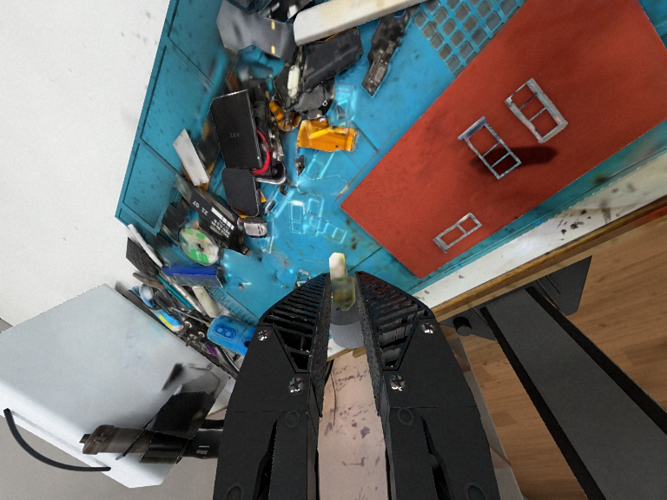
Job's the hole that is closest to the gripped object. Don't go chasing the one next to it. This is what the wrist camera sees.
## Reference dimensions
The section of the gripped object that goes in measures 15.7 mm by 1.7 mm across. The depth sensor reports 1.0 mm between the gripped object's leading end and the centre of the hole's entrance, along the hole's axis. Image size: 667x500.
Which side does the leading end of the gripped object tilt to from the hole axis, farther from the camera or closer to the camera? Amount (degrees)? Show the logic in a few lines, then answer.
If it were straight, the gripped object would be seen about 51° from end-on
It's seen about 47° from end-on
Its tail end leans 51 - 47 = 4° closer to the camera, so its leading end points farther from the camera
=> farther, 4°
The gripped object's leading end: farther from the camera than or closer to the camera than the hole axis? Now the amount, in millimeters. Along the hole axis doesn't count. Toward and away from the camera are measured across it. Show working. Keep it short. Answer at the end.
Leading end at (346, 310), hole at (347, 306)
Gap along the axis ≈ 1.0 mm
Pushed straight in, it lands at (346, 311)
Its miss has a component of 4.5 px closer to the camera
Scale that way ≈ 0.94 px/mm
Offset = 4.5 / 0.94 = 4.8 mm
=> closer, 4.8 mm
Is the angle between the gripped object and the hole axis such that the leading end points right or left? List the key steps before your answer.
Leading end at (346, 310)
30 mm back along its center line: (338, 274)
If it were straight, that would be at (334, 273)
The difference has a component of 3.4 px right
At about 1.6 px/mm, that's 3.4 / 1.6 = 2.1 mm
Its tail end leans asin(2.1 / 30) = 4° that way, so its leading end points left
=> left
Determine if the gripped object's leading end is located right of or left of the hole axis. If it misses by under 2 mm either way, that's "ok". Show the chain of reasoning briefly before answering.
Leading end at (346, 310), hole at (347, 306)
Gap along the axis ≈ 1.0 mm
Pushed straight in, it lands at (346, 311)
Its miss has a component of 2.0 px left
Scale that way ≈ 1.43 px/mm
Offset = 2.0 / 1.43 = 1.4 mm
=> ok
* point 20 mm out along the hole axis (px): (339, 283)
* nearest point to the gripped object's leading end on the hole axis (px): (346, 305)
